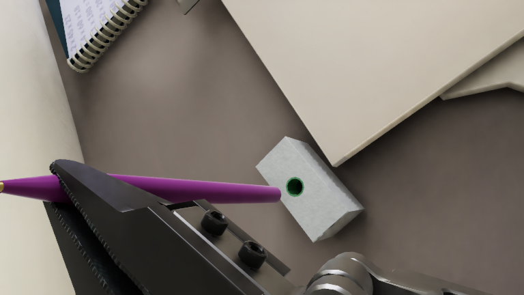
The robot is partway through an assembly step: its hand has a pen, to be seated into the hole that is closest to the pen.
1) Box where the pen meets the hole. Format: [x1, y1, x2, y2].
[230, 130, 330, 230]
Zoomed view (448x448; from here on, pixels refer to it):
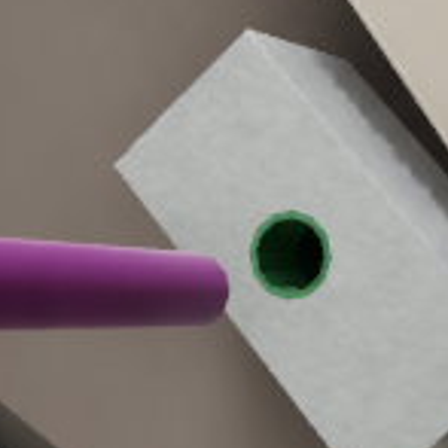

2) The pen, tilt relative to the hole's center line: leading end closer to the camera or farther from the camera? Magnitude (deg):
farther, 0.5°

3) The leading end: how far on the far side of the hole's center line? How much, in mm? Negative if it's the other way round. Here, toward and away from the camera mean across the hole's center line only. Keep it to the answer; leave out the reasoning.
-2

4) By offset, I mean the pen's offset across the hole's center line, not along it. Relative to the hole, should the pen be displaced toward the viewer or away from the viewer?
Away from the viewer

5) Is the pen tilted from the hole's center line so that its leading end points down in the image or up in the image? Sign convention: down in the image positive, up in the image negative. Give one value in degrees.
1.3

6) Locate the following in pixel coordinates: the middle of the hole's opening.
[289, 255]

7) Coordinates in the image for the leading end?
[196, 290]

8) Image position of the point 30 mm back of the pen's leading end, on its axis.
[58, 286]

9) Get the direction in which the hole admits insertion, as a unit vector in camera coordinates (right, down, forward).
[0.49, 0.11, 0.87]

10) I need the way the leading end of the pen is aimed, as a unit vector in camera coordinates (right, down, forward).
[0.48, 0.13, 0.87]

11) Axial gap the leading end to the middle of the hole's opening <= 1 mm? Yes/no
no

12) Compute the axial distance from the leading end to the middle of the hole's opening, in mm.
30 mm
